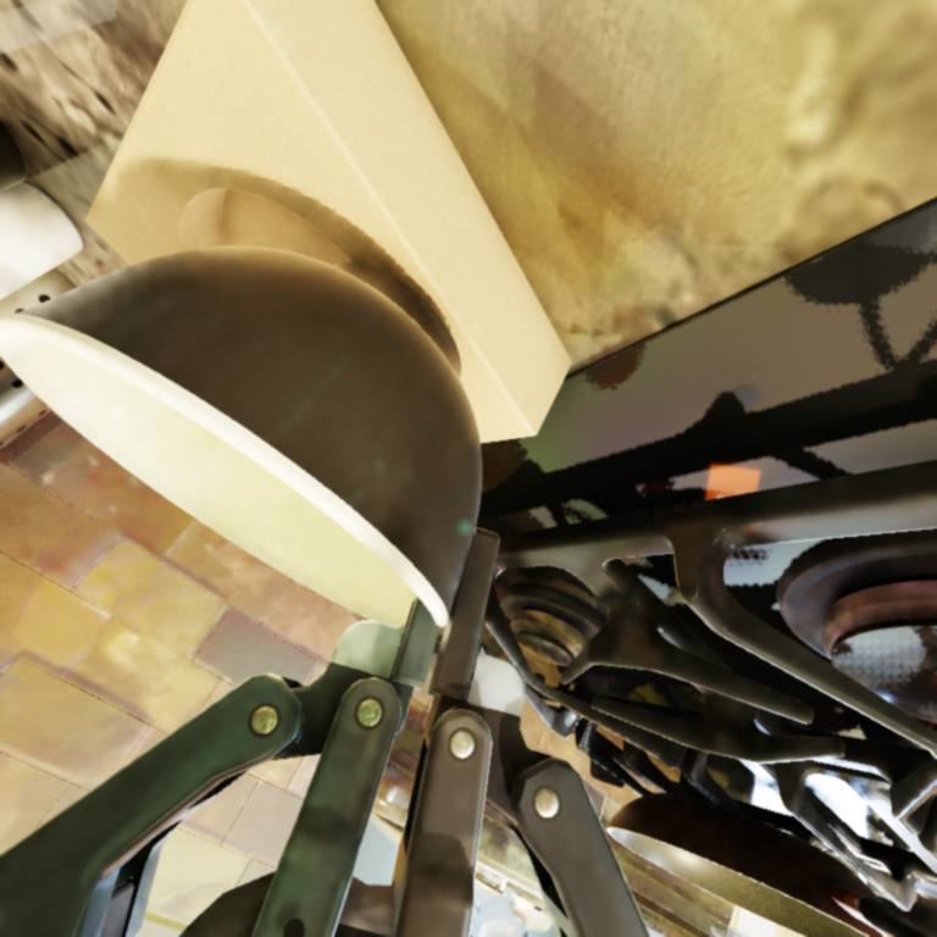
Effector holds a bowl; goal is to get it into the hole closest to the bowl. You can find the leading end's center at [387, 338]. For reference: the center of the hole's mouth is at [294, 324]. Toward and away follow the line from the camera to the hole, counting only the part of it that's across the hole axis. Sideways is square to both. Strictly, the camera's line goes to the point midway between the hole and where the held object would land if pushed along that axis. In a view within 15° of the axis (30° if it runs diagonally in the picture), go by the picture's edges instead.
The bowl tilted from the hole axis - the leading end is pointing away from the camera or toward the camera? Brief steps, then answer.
Leading end at [387, 338]
50 mm back along its center line: [285, 461]
If it were straight, that would be at [288, 456]
The difference has a component of 6.8 px away from the camera
At about 1.51 px/mm, that's 6.8 / 1.51 = 4.5 mm
Its back end leans asin(4.5 / 50) = 5° that way, so its leading end points toward the camera
Answer: Toward
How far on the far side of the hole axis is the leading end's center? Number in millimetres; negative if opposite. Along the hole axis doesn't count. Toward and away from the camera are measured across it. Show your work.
Leading end at [387, 338], hole at [294, 324]
Gap along the axis ≈ 4.2 mm
Pushed straight in, it lands at [394, 330]
Its miss has a component of 65.4 px toward the camera
Scale that way ≈ 1.77 px/mm
Offset = 65.4 / 1.77 = 36.9 mm
Answer: -36.9
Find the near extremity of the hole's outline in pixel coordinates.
[347, 255]
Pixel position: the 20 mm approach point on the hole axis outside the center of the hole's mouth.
[257, 359]
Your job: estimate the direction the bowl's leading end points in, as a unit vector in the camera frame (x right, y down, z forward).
[0.46, -0.76, 0.45]
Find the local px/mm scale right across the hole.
3.1
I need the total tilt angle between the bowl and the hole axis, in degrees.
5 degrees
